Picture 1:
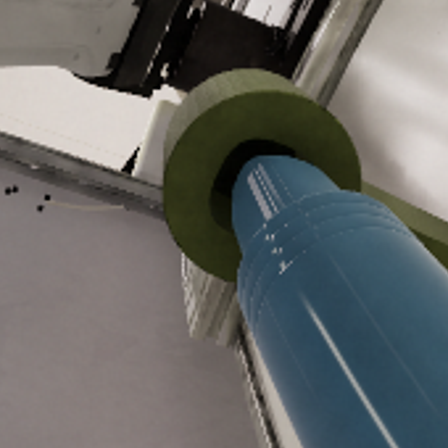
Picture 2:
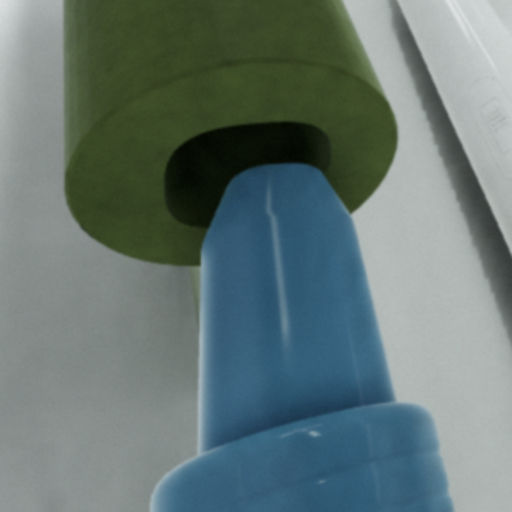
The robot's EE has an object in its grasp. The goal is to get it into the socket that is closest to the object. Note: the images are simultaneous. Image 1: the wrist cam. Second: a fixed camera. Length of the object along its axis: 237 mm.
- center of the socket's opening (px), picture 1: (264, 192)
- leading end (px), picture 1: (270, 186)
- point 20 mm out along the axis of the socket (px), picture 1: (278, 222)
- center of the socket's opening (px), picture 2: (251, 177)
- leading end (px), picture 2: (274, 190)
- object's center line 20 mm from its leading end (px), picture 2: (288, 320)
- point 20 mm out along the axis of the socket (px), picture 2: (279, 291)
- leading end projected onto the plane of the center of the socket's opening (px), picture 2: (270, 174)
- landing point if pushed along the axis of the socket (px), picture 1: (268, 182)
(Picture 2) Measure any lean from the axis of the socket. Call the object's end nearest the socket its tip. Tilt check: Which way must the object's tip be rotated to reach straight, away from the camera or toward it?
The tip must be rotated 8° away from the camera.
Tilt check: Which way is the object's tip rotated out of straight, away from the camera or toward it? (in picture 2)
The tip is rotated 8° toward the camera.
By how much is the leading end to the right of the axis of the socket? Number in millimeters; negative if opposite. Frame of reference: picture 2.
2.6
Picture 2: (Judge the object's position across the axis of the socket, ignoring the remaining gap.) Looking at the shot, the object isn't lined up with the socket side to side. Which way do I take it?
Left
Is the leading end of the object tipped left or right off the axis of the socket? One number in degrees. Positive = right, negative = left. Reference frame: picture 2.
7
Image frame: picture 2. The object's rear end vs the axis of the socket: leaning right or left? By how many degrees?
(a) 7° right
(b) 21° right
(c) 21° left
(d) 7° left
d
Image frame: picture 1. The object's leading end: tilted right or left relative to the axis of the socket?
left
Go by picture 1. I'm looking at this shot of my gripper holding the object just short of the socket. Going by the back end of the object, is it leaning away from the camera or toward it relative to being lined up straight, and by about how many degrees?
Away from the camera, 11°
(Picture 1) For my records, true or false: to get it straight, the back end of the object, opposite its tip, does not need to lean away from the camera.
True
